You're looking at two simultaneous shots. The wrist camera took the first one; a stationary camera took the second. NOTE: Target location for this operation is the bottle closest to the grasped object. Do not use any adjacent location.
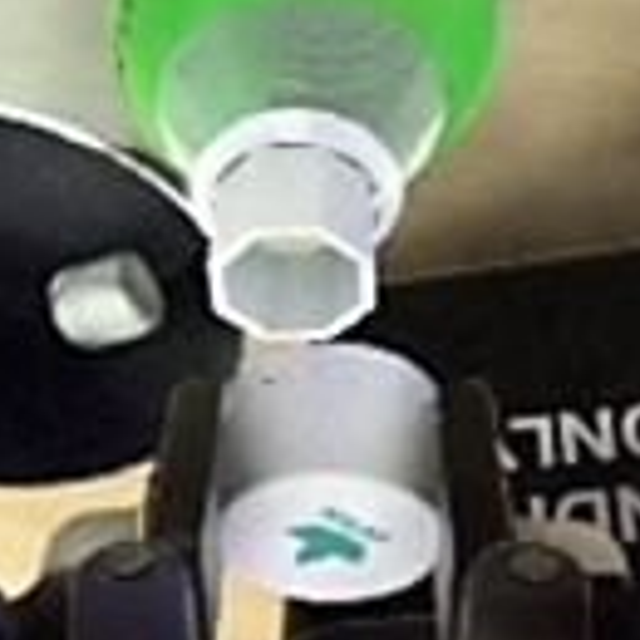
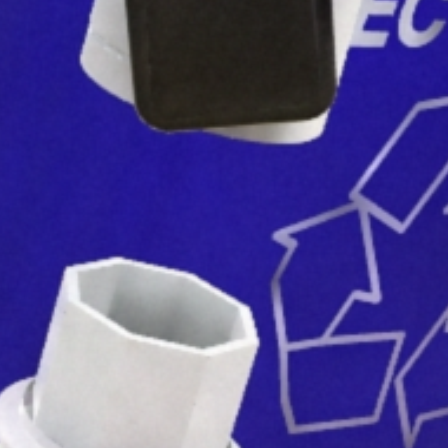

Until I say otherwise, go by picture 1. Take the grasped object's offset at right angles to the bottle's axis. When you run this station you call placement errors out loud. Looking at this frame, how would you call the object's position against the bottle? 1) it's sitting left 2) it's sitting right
2
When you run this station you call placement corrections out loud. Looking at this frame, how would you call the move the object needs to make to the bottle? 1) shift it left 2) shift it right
1
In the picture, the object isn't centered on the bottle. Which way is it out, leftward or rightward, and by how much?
Rightward, 6 mm
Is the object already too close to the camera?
Yes
